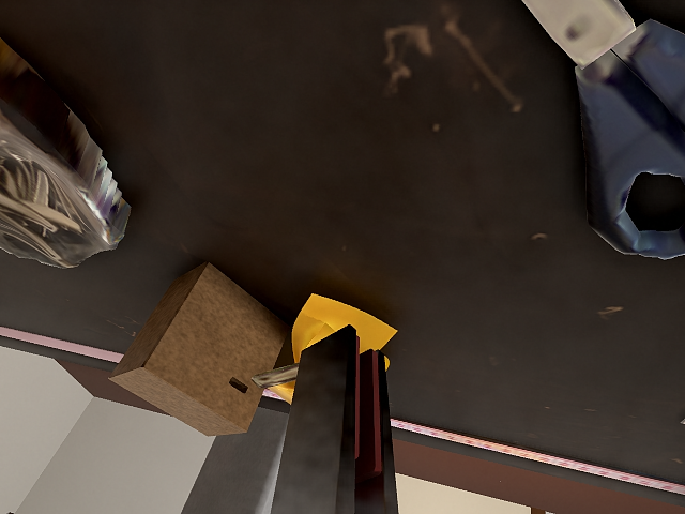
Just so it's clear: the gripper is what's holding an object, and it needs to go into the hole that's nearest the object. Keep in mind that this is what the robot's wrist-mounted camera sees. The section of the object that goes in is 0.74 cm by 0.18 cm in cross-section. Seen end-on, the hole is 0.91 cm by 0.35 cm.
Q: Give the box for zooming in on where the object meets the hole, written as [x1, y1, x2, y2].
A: [220, 320, 340, 440]
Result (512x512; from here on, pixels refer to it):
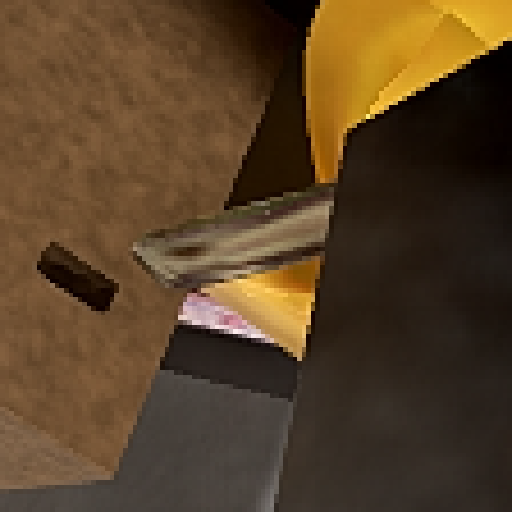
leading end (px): (146, 266)
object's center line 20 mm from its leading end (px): (282, 234)
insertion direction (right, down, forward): [-0.71, 0.30, 0.63]
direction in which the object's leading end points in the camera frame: [-0.72, 0.31, 0.61]
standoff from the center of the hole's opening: 9.0 mm
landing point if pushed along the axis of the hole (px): (92, 278)
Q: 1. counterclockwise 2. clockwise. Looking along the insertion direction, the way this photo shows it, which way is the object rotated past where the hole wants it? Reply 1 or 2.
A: 2
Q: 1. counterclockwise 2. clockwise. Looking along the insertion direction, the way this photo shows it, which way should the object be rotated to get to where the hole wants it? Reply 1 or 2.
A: 1
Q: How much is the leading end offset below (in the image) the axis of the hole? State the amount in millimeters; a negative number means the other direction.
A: 0.3
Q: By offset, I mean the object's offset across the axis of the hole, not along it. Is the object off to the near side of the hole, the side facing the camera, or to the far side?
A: far
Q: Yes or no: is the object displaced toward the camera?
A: No
